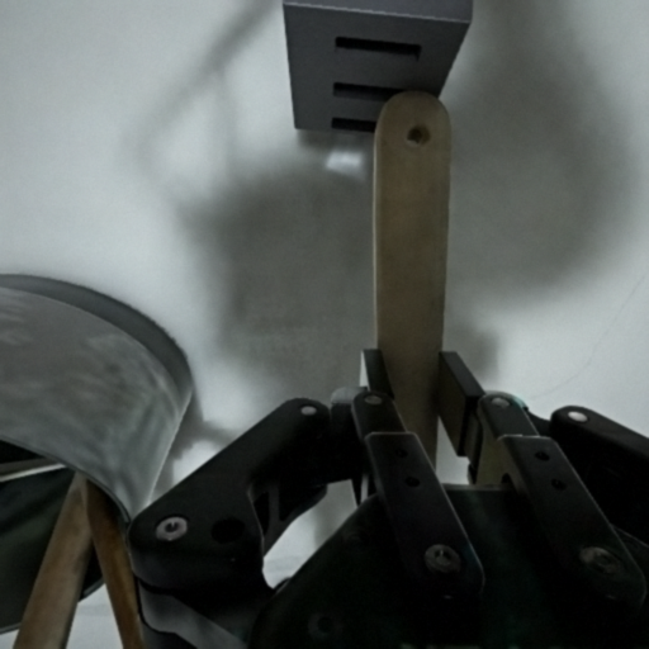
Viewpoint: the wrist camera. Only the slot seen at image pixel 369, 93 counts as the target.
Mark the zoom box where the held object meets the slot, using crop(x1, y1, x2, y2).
crop(240, 0, 520, 280)
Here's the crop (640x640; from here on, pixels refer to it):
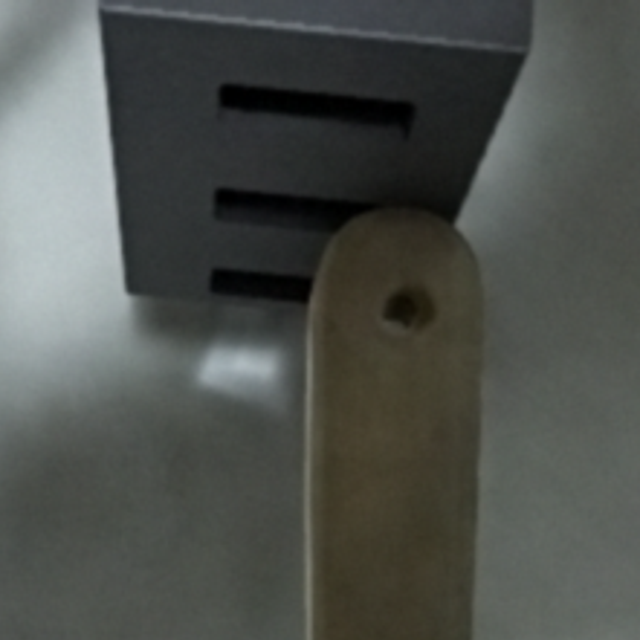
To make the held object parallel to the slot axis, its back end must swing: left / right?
left
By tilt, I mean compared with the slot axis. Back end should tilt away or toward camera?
toward
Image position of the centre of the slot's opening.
[297, 213]
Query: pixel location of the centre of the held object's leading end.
[397, 218]
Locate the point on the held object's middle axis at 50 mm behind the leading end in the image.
[391, 506]
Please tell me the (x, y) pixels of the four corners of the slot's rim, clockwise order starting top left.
[213, 187], [387, 205], [377, 237], [211, 220]
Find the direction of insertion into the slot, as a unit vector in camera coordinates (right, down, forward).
[0.10, -0.99, 0.12]
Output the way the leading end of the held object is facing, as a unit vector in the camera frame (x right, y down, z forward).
[0.03, -1.00, 0.05]
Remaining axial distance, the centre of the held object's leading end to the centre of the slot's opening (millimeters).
1.1 mm
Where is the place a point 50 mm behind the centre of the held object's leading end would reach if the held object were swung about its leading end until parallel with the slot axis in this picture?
[374, 498]
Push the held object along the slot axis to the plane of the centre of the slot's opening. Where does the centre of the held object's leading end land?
[397, 212]
